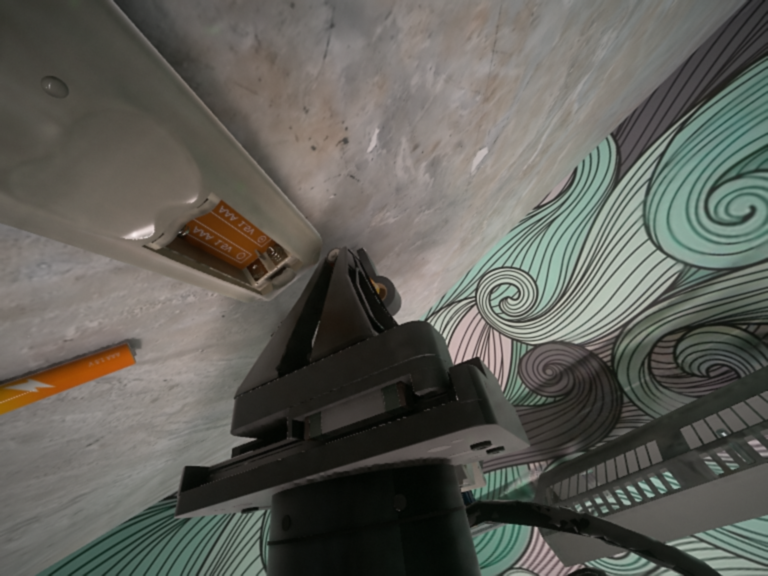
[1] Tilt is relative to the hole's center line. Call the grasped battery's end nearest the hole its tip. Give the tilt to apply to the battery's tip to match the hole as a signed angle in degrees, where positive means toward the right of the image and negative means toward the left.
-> -15°
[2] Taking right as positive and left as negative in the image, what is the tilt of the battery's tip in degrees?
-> 15°
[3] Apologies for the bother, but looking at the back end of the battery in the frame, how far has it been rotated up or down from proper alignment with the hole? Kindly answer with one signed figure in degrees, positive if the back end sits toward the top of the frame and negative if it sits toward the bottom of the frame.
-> +15°
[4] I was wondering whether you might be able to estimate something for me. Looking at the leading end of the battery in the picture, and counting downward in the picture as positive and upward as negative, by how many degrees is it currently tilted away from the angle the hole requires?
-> +15°
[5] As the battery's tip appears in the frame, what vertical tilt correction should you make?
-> Tip tilted up
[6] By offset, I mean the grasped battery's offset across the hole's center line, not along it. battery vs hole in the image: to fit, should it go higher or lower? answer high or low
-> high
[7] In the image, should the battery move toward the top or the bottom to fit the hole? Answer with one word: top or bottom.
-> top
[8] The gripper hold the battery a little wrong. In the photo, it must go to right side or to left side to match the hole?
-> Right side
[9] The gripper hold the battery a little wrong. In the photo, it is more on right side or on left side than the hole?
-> Left side
